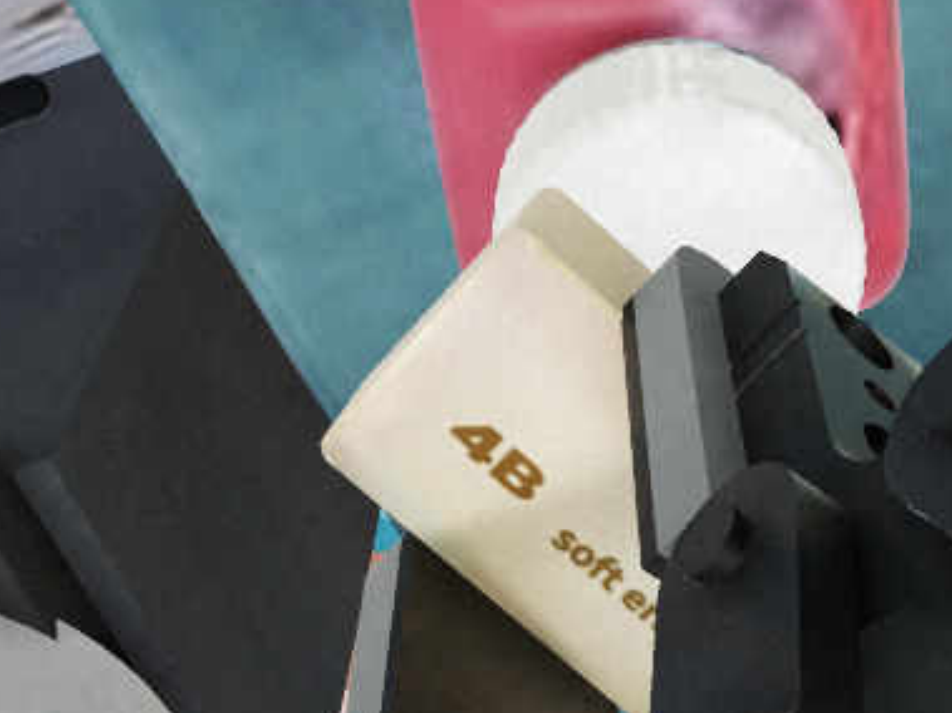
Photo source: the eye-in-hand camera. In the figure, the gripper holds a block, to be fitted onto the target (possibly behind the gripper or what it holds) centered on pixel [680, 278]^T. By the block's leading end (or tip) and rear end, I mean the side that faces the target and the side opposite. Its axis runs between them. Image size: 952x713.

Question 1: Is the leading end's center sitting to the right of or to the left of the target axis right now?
Left
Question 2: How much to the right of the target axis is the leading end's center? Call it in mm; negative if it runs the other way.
-5
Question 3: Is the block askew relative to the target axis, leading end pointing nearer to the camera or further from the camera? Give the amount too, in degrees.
Further, 7.6°
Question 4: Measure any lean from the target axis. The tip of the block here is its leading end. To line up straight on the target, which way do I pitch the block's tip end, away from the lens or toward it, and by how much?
Toward the lens, 7.6°
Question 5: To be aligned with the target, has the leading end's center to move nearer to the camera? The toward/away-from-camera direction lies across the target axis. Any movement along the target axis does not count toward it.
No
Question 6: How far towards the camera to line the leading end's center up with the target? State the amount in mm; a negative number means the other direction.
-2
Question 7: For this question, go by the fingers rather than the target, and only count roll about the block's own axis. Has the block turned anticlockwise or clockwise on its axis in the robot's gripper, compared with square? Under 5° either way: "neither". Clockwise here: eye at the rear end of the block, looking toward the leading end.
neither
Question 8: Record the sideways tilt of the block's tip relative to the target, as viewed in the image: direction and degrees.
Right, 8.6°
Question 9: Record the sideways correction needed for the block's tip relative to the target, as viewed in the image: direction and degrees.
Left, 8.6°
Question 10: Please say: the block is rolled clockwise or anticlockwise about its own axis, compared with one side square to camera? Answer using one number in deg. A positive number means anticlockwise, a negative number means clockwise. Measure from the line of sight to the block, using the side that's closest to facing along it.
-24.8
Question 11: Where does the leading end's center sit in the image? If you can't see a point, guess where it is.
x=637, y=453
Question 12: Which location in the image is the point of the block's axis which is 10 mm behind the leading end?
x=619, y=505
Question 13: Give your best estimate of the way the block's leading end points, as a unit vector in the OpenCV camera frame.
[0.10, -0.37, 0.92]
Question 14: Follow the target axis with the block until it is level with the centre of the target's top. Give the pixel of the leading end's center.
x=633, y=263
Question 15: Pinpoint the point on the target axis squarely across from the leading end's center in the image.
x=693, y=469
